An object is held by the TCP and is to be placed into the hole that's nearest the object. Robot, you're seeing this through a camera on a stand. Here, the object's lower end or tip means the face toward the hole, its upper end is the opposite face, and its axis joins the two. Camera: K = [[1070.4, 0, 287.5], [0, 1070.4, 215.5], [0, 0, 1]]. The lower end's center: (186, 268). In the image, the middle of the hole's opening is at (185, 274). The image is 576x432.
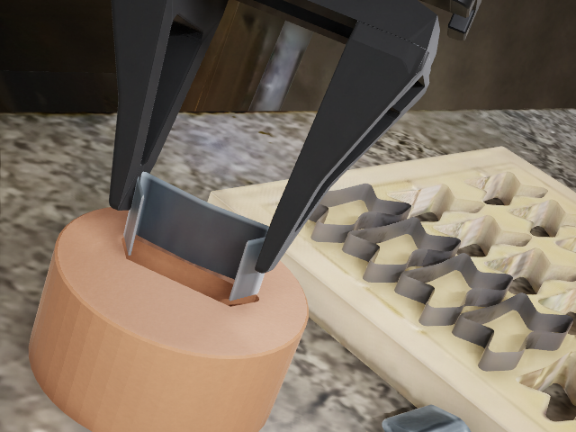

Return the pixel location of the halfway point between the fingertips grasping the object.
(190, 239)
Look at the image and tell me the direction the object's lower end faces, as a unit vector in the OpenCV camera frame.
[-0.26, 0.77, 0.58]
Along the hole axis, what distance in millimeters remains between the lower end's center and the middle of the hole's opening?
3.1 mm
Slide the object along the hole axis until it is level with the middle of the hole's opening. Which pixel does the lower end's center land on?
(183, 276)
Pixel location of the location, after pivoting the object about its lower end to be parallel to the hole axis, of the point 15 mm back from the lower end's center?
(200, 227)
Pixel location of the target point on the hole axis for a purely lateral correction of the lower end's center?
(188, 265)
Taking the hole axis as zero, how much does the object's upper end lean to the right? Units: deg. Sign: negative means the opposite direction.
-2.5
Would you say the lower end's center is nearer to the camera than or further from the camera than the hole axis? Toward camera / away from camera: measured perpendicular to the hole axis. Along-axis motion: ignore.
nearer
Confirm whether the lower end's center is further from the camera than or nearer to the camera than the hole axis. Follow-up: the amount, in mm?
1.7 mm nearer
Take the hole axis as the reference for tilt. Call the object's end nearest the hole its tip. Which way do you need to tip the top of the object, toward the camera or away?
away
